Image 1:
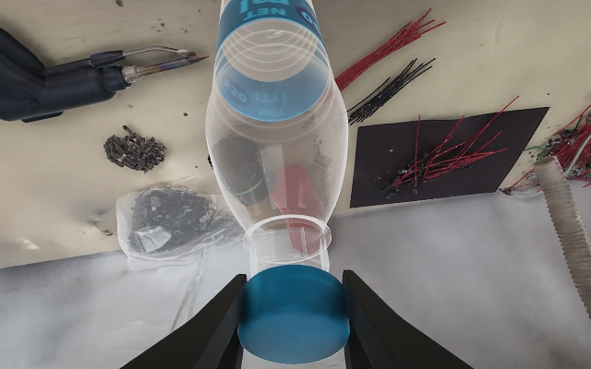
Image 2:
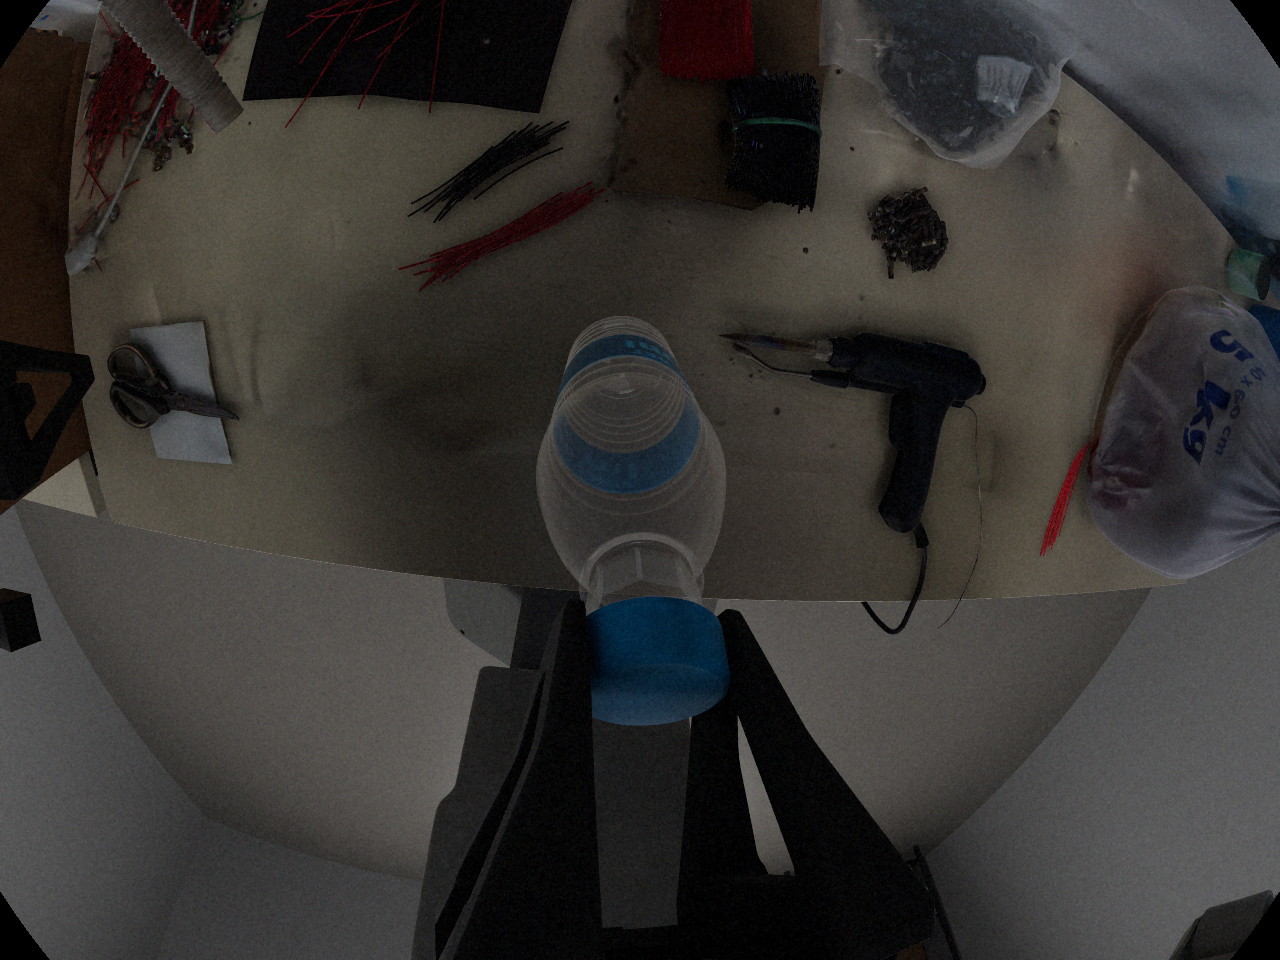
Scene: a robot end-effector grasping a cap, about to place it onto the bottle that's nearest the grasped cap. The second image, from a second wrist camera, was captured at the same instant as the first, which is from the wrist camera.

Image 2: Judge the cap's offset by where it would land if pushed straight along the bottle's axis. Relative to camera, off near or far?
Near
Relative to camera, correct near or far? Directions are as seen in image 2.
Far
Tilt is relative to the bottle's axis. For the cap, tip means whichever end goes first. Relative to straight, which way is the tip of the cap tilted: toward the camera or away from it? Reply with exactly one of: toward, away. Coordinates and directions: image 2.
toward
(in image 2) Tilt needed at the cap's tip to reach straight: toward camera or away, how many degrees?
Away, 13°
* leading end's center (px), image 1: [293, 296]
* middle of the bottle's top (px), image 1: [290, 275]
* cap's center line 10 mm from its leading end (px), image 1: [293, 326]
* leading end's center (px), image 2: [646, 639]
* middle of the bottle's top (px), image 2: [645, 621]
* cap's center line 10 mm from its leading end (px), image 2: [650, 680]
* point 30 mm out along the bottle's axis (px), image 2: [656, 728]
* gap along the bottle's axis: 6.8 mm
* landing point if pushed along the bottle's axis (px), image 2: [644, 618]
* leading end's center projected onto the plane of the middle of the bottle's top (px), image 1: [291, 276]
